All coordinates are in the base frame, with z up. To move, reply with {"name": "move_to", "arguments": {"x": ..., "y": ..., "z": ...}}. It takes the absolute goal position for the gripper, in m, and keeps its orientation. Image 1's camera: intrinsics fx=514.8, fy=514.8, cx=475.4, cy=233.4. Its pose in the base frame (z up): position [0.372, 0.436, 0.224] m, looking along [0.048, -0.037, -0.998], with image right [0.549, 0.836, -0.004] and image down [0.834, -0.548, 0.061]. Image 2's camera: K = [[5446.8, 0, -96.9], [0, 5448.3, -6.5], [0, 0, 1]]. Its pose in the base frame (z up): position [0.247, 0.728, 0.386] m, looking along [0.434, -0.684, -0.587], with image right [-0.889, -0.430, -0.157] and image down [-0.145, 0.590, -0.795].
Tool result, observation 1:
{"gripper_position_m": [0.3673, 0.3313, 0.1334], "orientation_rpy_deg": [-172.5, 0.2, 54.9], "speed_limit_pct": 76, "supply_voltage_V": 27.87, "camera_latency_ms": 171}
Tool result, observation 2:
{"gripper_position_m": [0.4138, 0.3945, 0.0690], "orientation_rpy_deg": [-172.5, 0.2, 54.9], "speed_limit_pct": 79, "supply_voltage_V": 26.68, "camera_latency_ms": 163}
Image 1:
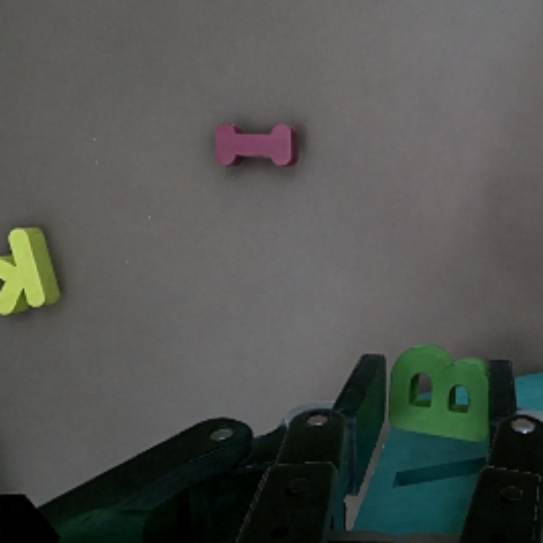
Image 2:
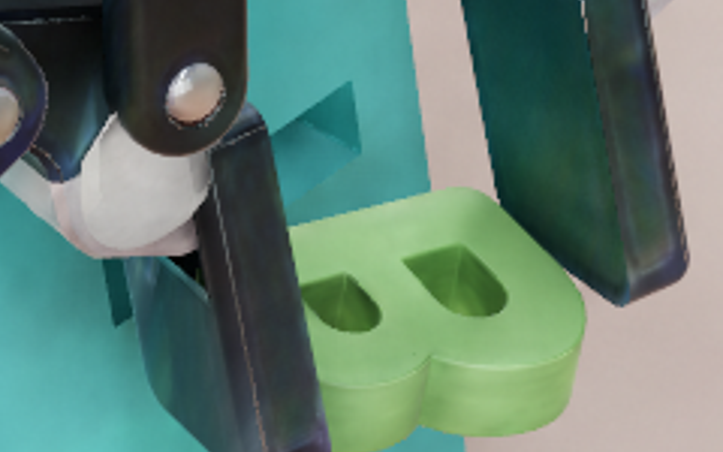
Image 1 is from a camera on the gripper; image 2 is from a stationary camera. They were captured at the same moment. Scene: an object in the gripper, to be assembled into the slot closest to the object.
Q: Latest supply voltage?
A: 26.68 V

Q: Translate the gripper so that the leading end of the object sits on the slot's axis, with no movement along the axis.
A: {"name": "move_to", "arguments": {"x": 0.4135, "y": 0.3938, "z": 0.0674}}
